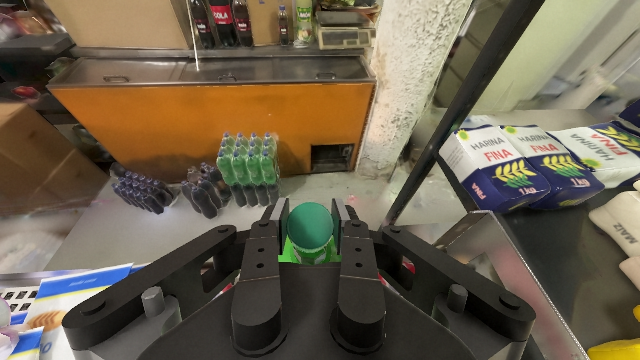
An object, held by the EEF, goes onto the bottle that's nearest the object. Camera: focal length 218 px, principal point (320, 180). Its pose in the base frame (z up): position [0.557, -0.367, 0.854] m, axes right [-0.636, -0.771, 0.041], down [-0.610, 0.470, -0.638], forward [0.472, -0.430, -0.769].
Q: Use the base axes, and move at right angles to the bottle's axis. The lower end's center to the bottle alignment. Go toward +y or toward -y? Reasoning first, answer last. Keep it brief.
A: Move to the right ≈ 0.6 mm, along [-0.63, -0.78, 0.00]
Move further from the camera ≈ -3.7 mm, along [0.78, -0.63, 0.00]
y: 0.6 × -0.78 + -3.7 × -0.63 = 1.9 mm
=> +y

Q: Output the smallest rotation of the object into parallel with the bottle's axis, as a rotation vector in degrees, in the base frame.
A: [10, 13, 0]

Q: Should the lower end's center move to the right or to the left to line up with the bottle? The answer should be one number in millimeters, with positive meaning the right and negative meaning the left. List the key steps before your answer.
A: Lower end at (310, 229), bottle at (310, 242)
Gap along the axis ≈ 14.4 mm
Pushed straight on, it lands at (310, 238)
Its miss has a component of 0.8 px to the left
Scale that way ≈ 1.35 px/mm
Offset = 0.8 / 1.35 = 0.6 mm
=> 0.6

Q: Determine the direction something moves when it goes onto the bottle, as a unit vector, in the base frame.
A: [0.00, 0.00, -1.00]

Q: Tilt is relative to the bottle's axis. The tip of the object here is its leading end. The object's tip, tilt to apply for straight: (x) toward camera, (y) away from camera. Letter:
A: x

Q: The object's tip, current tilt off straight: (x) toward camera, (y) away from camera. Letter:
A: y

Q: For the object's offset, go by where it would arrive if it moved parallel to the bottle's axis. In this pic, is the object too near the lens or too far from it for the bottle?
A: Too far

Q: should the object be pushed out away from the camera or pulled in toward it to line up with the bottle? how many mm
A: pulled in toward the camera, 3.7 mm

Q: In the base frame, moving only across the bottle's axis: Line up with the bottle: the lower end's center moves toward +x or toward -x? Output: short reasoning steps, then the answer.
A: Move to the right ≈ 0.6 mm, along [-0.63, -0.78, 0.00]
Move further from the camera ≈ -3.7 mm, along [0.78, -0.63, 0.00]
x: 0.6 × -0.63 + -3.7 × 0.78 = -3.3 mm
=> -x

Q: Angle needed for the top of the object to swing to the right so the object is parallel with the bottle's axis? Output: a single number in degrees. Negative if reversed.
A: 0
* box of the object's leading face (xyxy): [287, 207, 332, 252]
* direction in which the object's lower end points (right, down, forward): [-0.04, 0.39, 0.92]
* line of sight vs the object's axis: 10 deg
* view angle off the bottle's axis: 24 deg
